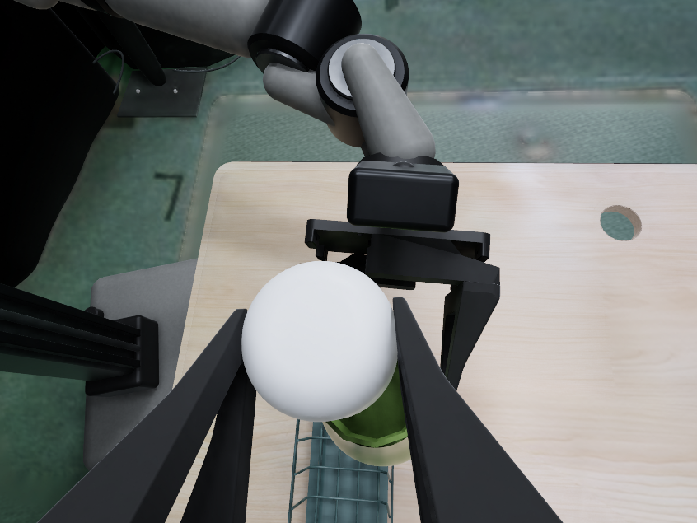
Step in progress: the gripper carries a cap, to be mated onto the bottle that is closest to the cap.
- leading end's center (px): (329, 346)
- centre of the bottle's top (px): (370, 382)
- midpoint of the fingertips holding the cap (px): (322, 314)
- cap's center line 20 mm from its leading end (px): (319, 336)
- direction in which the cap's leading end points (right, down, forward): [0.09, 0.35, 0.93]
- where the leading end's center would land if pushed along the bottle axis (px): (331, 348)

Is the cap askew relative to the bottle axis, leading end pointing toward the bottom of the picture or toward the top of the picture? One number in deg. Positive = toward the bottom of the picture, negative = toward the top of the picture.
-1

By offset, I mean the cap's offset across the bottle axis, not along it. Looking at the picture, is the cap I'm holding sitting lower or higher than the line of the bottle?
higher

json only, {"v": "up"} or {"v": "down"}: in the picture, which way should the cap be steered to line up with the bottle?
{"v": "down"}
